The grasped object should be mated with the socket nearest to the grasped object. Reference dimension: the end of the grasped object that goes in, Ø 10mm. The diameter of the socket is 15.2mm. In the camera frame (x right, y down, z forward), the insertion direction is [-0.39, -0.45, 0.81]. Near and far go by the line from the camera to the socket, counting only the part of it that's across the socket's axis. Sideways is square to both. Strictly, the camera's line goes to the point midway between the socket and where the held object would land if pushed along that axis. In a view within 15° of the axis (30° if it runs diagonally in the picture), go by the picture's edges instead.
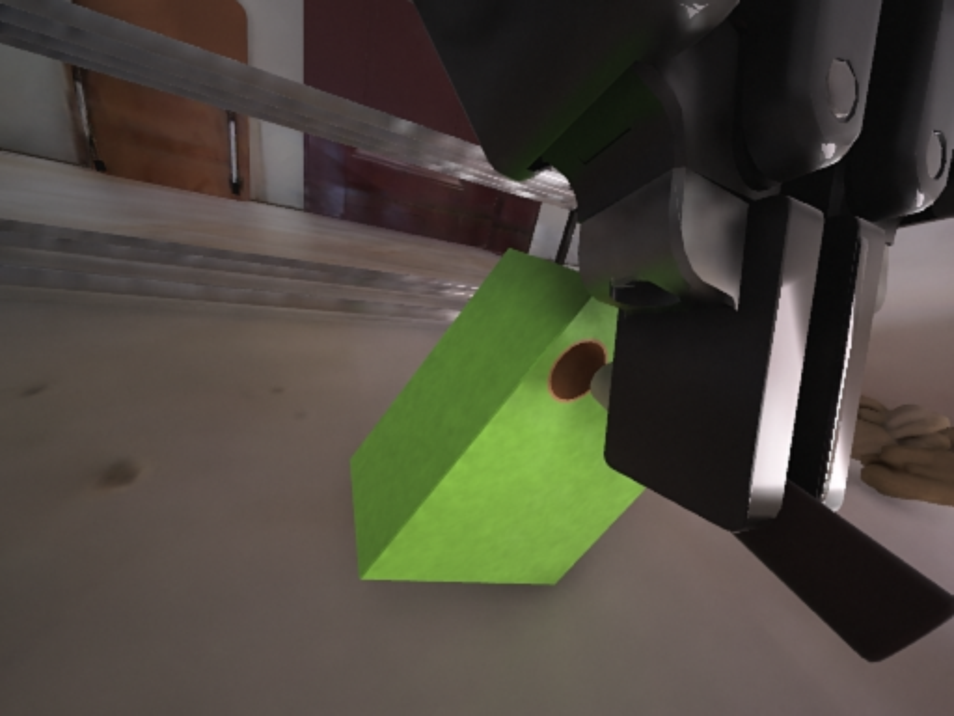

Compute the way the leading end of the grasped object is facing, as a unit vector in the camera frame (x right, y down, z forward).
[-0.27, -0.48, 0.84]

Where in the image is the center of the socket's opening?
(578, 371)

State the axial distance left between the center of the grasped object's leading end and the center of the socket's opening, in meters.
0.007 m

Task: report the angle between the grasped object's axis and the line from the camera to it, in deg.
51.0 degrees

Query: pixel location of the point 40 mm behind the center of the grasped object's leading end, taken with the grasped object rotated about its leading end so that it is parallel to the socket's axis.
(878, 564)

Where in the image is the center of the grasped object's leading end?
(609, 379)

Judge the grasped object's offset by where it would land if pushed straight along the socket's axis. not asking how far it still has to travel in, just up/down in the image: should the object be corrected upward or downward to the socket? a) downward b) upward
a

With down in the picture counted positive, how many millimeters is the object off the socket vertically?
-2 mm

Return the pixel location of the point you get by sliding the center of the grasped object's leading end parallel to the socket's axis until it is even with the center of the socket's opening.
(587, 365)

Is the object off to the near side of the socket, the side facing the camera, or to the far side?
far

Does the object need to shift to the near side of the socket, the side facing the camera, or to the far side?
near

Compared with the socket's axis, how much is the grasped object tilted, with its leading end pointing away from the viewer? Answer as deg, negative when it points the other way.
+5.2

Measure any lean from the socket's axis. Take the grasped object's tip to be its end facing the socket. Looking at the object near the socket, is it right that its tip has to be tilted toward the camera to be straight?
Yes
